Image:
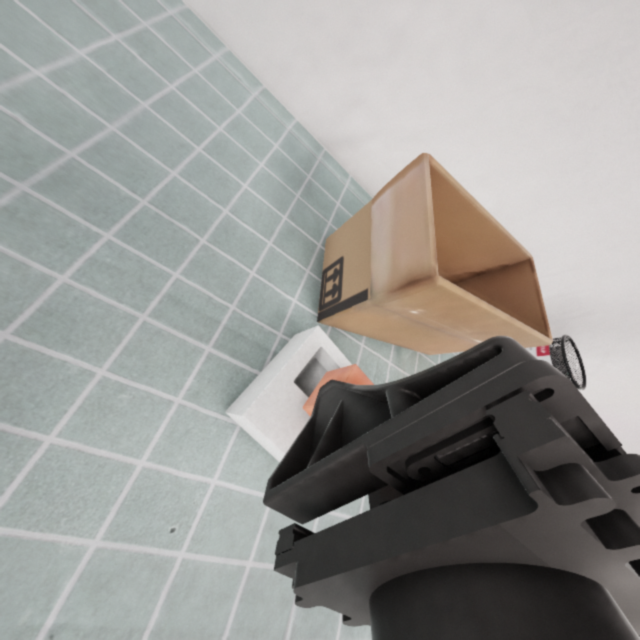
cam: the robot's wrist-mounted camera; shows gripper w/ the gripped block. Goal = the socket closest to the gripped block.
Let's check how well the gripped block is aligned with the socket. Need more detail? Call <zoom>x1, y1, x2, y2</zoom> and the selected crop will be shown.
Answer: <zoom>230, 290, 450, 510</zoom>
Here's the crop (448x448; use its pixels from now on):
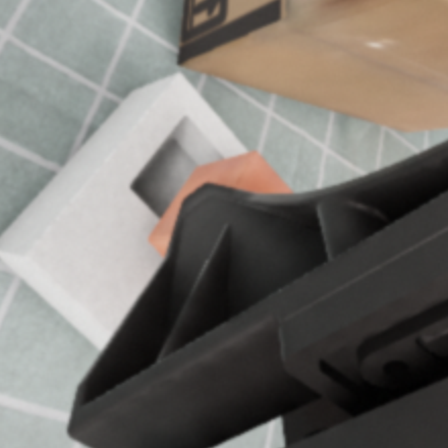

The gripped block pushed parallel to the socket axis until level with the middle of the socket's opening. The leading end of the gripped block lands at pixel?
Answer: [200, 233]

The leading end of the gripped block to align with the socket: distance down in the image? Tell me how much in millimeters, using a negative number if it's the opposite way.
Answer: -18.3

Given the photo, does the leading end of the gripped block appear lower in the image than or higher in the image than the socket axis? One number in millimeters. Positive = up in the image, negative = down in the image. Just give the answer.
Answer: -18.3

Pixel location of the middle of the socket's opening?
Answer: [190, 182]

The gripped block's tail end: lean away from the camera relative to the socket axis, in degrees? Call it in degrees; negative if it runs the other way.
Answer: 1

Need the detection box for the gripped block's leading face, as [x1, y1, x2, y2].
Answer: [145, 165, 254, 308]

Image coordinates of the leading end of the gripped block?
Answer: [203, 233]

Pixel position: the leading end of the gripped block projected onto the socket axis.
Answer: [193, 182]

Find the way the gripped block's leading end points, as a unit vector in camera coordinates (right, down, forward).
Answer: [-0.57, 0.31, 0.76]

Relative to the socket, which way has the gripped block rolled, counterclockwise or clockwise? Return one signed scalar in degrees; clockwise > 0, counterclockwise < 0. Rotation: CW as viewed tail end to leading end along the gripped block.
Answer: 1

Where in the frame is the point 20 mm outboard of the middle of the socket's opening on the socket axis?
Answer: [223, 180]

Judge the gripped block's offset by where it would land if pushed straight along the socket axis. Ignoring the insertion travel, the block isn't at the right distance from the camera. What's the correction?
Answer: Bring it closer to the camera.

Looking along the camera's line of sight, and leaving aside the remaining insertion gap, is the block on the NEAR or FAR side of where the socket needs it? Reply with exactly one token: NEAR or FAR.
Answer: FAR

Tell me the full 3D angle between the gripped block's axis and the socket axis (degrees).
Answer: 4
